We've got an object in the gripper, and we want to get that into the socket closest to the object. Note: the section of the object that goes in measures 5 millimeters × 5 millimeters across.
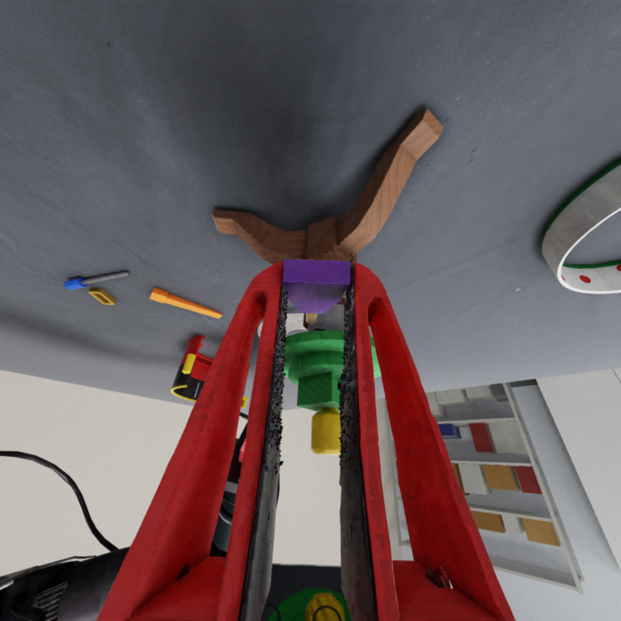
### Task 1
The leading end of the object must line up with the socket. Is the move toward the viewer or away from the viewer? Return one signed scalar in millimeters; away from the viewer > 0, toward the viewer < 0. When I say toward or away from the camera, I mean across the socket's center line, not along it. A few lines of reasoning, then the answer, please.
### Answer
Leading end at [310, 319], socket at [320, 332]
Gap along the axis ≈ 4.4 mm
Pushed straight in, it lands at [310, 323]
Its miss has a component of 7.4 px away from the viewer
Scale that way ≈ 1.61 px/mm
Offset = 7.4 / 1.61 = 4.6 mm
Answer: -4.6
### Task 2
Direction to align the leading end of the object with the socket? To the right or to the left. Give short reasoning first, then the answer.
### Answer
Leading end at [310, 319], socket at [320, 332]
Gap along the axis ≈ 4.4 mm
Pushed straight in, it lands at [310, 323]
Its miss has a component of 11.8 px to the left
Scale that way ≈ 1.83 px/mm
Offset = 11.8 / 1.83 = 6.4 mm
Answer: Right
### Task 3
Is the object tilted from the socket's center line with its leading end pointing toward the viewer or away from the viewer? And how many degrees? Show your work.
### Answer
Leading end at [310, 319]
50 mm back along its center line: [313, 296]
If it were straight, that would be at [320, 251]
The difference has a component of 39.4 px toward the viewer
At about 2.18 px/mm, that's 39.4 / 2.18 = 18.1 mm
Its back end leans asin(18.1 / 50) = 21° that way, so its leading end points away from the viewer
Answer: Away, 21°
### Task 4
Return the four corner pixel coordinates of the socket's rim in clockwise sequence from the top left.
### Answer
[315, 327], [325, 328], [325, 338], [314, 337]
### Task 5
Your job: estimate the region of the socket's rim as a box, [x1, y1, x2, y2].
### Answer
[314, 327, 325, 338]
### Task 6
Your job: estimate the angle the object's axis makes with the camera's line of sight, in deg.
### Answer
9°
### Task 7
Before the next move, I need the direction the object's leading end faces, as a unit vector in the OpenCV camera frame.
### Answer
[-0.02, 0.19, 0.98]
